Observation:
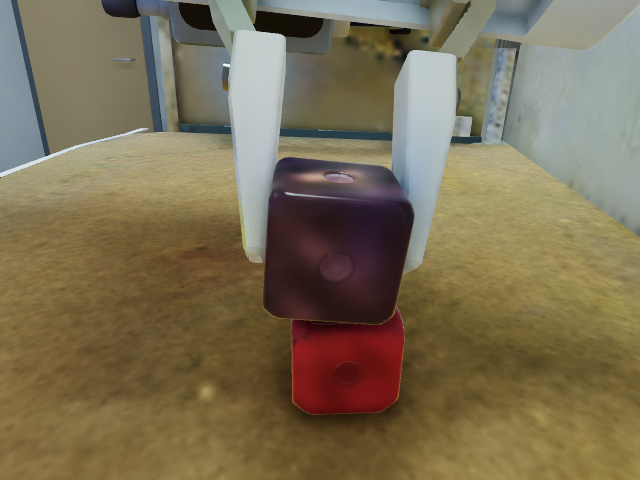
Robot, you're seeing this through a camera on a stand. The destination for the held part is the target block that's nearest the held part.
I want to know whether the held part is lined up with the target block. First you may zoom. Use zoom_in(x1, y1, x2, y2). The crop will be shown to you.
zoom_in(220, 160, 460, 400)
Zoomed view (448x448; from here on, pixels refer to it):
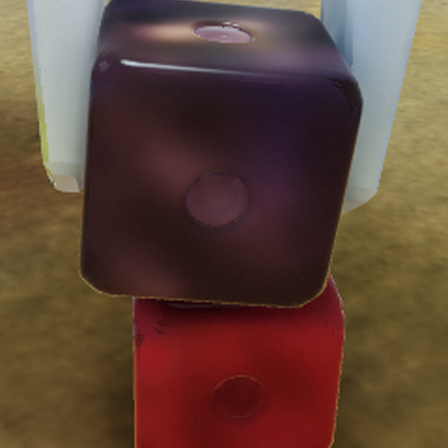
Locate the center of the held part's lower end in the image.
(195, 243)
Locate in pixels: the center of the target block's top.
(231, 256)
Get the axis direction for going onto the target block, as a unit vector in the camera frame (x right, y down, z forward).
[-0.02, 0.92, 0.39]
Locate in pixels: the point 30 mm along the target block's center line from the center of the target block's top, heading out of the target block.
(238, 85)
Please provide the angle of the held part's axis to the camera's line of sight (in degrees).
58°
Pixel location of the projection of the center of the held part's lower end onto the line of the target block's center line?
(232, 231)
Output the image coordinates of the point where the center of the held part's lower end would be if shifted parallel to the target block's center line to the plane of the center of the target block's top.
(195, 268)
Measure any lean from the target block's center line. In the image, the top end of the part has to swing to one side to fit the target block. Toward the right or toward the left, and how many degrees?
Toward the left, 5°
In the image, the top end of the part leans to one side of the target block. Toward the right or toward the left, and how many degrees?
Toward the right, 5°
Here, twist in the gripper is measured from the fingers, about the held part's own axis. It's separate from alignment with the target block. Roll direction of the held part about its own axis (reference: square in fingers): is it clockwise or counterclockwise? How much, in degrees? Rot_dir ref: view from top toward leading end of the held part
counterclockwise, 1°
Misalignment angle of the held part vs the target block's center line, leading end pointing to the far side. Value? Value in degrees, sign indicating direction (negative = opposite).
3
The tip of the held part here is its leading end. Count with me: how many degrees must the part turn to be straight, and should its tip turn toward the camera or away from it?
3 degrees, toward the camera.
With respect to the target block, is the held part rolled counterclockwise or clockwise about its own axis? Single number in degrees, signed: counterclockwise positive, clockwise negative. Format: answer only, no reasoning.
-1
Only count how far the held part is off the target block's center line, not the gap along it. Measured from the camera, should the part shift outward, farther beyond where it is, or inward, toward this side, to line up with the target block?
Outward
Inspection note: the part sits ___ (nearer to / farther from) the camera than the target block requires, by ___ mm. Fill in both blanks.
Nearer to, 5 mm
